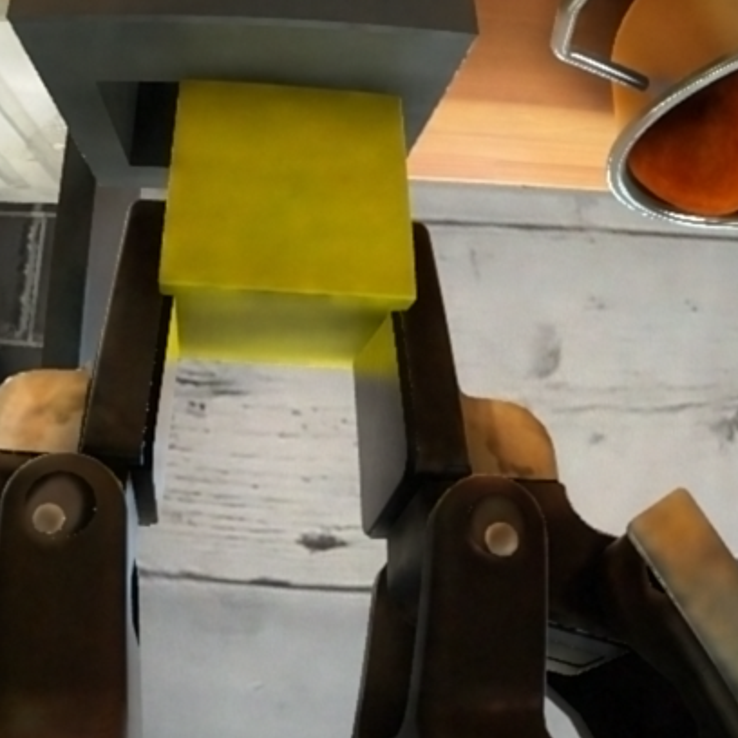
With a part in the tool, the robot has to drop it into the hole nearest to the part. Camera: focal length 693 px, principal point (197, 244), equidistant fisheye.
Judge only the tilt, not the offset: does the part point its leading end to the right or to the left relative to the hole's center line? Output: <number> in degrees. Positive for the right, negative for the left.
0
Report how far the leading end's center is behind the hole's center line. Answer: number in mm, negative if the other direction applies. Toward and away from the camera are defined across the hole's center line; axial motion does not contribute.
-3.1
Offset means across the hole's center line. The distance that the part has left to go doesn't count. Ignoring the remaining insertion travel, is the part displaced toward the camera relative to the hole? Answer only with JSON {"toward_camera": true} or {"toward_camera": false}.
{"toward_camera": true}
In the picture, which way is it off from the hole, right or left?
right
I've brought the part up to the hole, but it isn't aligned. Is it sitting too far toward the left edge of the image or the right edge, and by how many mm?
The right edge, 9.8 mm
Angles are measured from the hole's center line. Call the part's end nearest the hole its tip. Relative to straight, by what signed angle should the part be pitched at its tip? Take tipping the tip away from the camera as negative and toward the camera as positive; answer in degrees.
+10°
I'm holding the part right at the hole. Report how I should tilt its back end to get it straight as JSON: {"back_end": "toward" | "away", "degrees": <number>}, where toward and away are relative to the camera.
{"back_end": "away", "degrees": 10}
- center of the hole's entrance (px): (215, 132)
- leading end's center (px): (280, 147)
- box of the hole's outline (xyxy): [94, 80, 331, 174]
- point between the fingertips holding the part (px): (276, 249)
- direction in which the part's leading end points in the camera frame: [0.07, -0.90, 0.42]
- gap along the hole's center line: 3.3 mm
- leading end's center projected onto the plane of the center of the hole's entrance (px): (281, 126)
